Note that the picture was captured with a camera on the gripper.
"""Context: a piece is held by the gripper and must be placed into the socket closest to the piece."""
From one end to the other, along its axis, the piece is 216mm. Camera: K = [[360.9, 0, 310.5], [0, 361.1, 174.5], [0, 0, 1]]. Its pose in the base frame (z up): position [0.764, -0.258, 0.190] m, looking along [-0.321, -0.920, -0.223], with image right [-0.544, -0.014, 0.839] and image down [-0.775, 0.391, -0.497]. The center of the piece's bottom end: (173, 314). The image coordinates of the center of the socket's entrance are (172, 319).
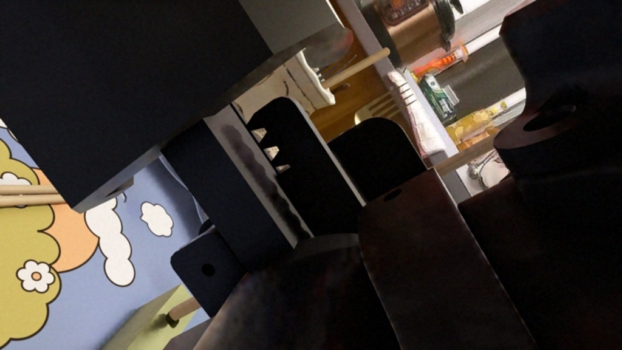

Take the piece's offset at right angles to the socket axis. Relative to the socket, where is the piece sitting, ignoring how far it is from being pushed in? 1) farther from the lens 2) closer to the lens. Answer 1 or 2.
2
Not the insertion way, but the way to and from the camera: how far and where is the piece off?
4.4 mm too close to the camera
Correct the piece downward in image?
Yes
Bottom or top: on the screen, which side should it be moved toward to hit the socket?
bottom
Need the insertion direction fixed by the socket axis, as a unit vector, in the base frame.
[0.00, 0.00, -1.00]
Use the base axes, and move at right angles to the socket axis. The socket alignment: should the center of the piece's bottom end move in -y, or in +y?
-y
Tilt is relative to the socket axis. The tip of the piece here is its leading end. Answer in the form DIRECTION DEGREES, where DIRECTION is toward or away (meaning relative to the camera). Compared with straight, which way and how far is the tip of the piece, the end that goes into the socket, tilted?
away 5
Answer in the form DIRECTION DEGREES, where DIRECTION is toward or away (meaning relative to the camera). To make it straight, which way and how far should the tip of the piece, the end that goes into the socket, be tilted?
toward 5
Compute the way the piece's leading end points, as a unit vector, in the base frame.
[-0.04, -0.08, -1.00]
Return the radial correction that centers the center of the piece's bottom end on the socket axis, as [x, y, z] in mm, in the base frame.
[-3.8, -3.0, 0.0]
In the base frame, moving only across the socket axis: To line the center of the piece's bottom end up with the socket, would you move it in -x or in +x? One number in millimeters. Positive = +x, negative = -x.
-3.8
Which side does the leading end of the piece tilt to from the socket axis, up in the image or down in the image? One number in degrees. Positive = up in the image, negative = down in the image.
0
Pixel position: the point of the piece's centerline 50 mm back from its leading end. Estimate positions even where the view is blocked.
(244, 275)
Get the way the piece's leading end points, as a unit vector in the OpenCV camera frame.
[-0.81, 0.49, 0.31]
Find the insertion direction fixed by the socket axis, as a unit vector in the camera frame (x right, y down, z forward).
[-0.84, 0.50, 0.22]
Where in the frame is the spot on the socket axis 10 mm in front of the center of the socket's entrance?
(186, 311)
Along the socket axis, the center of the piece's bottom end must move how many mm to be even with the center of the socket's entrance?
5.8 mm
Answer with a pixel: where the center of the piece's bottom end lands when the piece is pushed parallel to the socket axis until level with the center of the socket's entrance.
(165, 318)
